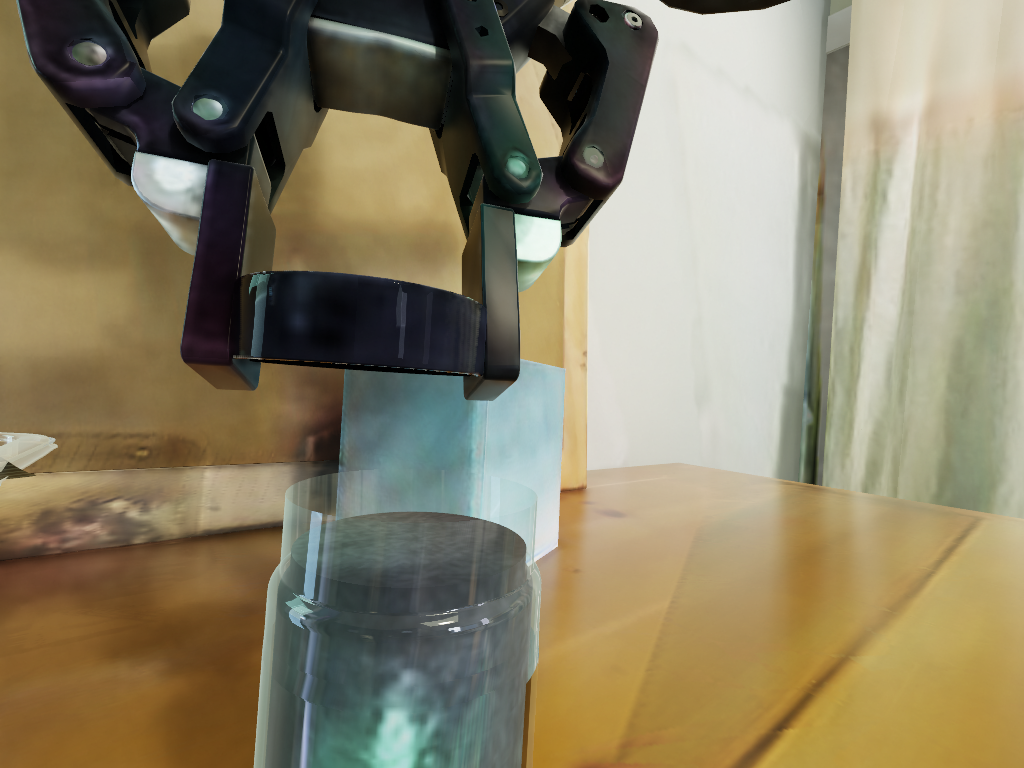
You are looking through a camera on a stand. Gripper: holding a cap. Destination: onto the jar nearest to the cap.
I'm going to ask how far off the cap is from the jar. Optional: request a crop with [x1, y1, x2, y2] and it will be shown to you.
[160, 130, 700, 670]
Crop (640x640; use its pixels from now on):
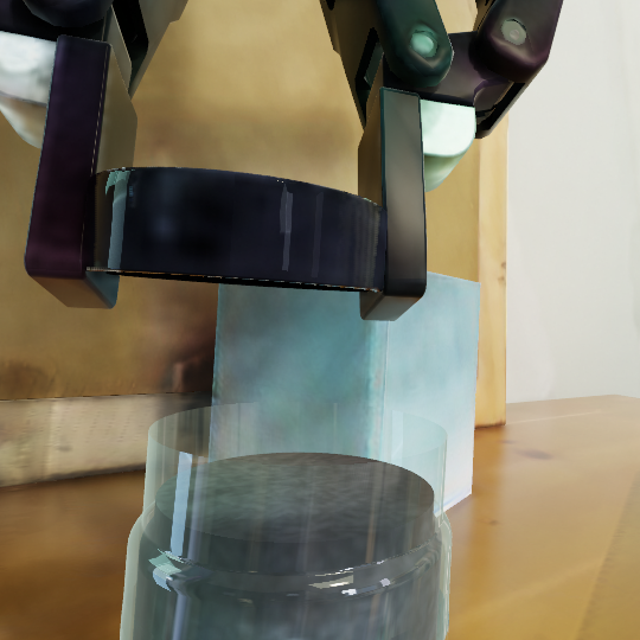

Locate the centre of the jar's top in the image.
(302, 486)

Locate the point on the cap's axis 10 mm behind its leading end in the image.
(248, 220)

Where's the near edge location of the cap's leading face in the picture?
(233, 278)

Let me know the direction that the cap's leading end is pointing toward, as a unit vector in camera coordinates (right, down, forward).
[-0.06, 1.00, -0.01]

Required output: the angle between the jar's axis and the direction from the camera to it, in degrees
72°

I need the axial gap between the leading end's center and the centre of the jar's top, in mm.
28.0 mm

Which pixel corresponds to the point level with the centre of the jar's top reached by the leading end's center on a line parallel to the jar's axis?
(232, 459)

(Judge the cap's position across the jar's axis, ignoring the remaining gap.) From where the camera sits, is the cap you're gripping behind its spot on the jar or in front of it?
Behind

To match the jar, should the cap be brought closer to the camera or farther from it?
Closer

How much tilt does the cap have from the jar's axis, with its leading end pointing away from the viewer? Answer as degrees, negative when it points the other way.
+1
